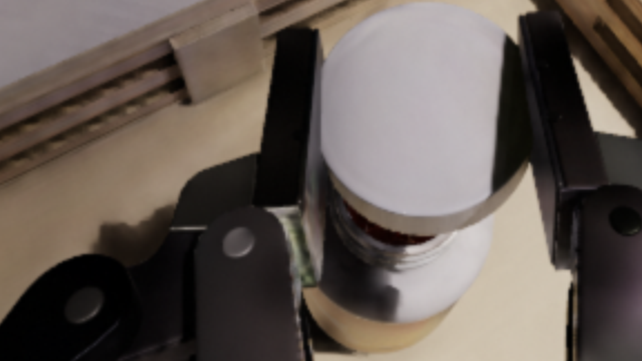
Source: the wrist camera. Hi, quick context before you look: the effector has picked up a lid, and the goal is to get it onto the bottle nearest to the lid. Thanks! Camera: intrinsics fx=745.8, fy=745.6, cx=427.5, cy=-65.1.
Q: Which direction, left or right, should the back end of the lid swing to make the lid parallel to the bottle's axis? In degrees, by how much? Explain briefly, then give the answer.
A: Bottom at (426, 123)
10 mm back along its center line: (425, 102)
If it were straight, that would be at (433, 102)
The difference has a component of 7.6 px left
At about 5.72 px/mm, that's 7.6 / 5.72 = 1.3 mm
Its back end leans asin(1.3 / 10) = 7° that way, so its bottom points right
So: right, 7°
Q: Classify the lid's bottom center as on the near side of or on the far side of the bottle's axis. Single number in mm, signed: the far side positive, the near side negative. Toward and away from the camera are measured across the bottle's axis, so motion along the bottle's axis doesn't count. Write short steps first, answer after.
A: Bottom at (426, 123), bottle at (402, 181)
Gap along the axis ≈ 55.3 mm
Pushed straight on, it lands at (401, 208)
Its miss has a component of 26.4 px to the near side
Scale that way ≈ 4.06 px/mm
Offset = 26.4 / 4.06 = 6.5 mm
So: -6.5
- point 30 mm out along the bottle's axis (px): (414, 138)
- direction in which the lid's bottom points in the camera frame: [0.03, 0.58, 0.81]
